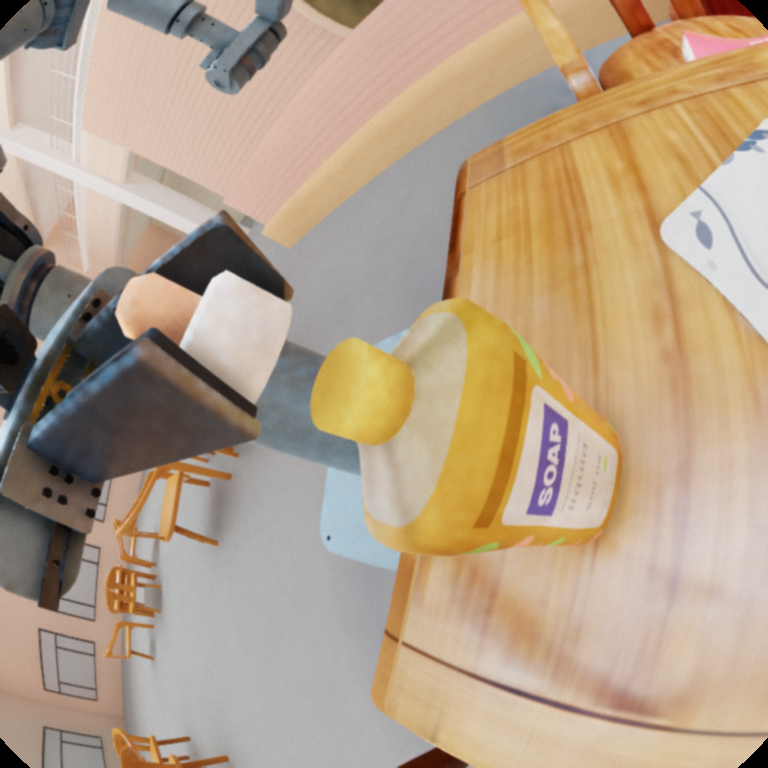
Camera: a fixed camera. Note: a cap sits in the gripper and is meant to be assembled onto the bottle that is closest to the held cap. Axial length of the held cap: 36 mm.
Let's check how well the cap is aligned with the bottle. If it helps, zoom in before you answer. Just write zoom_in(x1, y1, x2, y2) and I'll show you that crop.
zoom_in(50, 200, 430, 580)
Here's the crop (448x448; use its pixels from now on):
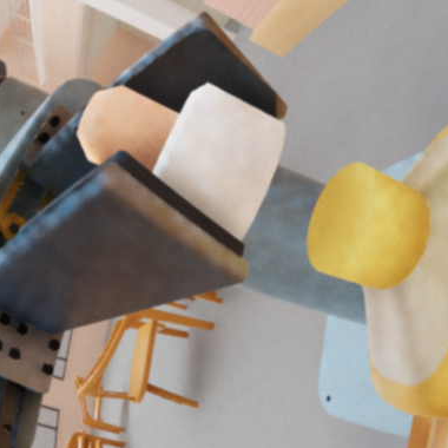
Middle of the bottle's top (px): (338, 216)
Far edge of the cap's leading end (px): (235, 184)
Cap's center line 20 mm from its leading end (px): (158, 148)
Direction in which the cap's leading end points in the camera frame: [0.76, 0.38, 0.52]
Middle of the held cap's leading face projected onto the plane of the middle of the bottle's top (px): (324, 221)
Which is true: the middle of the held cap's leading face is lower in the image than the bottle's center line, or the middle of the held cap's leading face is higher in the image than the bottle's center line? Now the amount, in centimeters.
0.22 cm lower
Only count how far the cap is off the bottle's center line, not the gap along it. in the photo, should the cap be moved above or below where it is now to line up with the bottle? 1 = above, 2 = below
1
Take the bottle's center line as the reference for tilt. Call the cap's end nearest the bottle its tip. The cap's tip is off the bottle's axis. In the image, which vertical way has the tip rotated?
Down
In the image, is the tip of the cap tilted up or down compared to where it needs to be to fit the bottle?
down
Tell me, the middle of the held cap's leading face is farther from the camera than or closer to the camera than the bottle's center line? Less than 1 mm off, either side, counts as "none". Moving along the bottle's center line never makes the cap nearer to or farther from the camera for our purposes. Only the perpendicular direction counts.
Farther
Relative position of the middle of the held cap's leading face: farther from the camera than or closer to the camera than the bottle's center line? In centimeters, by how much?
0.49 cm farther
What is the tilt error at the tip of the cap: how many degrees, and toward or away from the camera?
5° toward the camera
